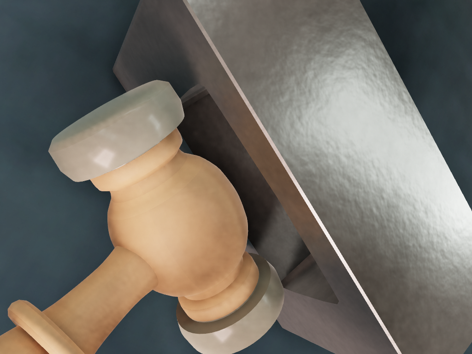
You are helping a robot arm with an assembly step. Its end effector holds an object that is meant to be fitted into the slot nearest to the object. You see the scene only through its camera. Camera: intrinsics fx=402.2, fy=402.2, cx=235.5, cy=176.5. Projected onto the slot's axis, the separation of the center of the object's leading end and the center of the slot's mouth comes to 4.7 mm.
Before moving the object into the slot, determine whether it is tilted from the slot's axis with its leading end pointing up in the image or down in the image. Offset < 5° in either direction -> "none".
up
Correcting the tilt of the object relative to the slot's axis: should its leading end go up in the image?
no
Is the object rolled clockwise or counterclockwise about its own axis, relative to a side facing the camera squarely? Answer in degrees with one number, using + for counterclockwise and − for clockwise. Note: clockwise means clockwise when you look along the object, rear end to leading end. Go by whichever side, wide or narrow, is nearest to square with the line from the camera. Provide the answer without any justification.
-27
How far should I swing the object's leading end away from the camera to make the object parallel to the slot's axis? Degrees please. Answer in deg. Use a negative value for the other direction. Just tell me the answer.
-12
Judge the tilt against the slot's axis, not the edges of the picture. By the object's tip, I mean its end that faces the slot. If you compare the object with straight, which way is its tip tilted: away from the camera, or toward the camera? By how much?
Away from the camera, 12 degrees
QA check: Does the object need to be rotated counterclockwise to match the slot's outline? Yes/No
Yes
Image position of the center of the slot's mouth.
[247, 201]
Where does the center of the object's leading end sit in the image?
[218, 184]
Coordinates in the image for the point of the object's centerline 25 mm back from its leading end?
[162, 239]
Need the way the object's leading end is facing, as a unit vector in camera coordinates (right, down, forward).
[0.58, -0.58, 0.57]
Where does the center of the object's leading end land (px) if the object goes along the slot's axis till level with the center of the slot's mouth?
[230, 175]
